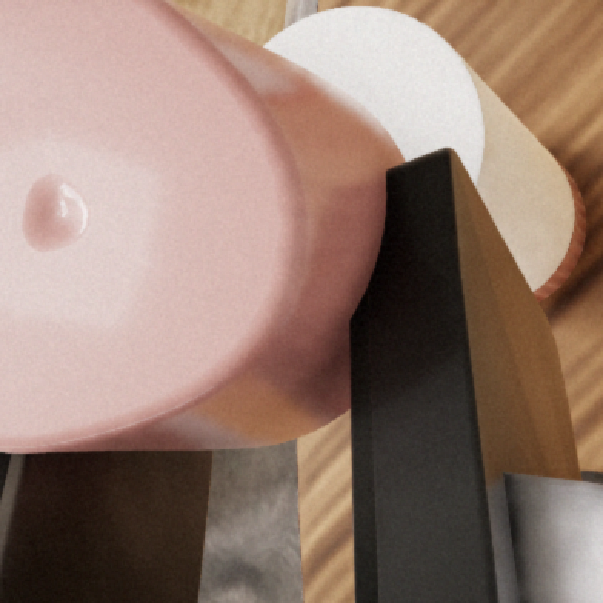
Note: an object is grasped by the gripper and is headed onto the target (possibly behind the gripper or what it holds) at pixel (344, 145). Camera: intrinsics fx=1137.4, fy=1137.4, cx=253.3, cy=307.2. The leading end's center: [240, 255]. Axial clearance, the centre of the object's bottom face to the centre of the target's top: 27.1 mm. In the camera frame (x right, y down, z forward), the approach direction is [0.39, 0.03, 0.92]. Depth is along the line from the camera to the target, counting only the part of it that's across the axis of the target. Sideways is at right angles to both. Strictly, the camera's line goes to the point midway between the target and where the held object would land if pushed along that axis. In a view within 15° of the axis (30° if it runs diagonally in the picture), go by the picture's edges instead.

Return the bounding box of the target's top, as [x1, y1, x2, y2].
[215, 5, 484, 287]
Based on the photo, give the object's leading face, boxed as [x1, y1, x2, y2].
[77, 66, 426, 447]
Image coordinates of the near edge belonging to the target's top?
[476, 190]
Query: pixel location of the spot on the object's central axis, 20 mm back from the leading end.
[97, 223]
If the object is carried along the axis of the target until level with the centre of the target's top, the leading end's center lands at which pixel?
[354, 277]
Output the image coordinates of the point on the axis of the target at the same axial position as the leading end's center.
[228, 84]
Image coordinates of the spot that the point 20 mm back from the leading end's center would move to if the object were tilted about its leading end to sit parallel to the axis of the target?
[99, 228]
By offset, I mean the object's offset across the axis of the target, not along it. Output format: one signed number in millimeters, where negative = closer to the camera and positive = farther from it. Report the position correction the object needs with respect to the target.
6
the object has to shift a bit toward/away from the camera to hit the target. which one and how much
away, 6 mm
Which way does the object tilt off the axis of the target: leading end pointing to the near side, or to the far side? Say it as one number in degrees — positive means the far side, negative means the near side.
-1
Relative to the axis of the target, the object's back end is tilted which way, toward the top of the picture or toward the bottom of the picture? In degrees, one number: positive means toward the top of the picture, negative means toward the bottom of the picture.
1
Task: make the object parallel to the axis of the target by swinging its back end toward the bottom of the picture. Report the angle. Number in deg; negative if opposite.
1
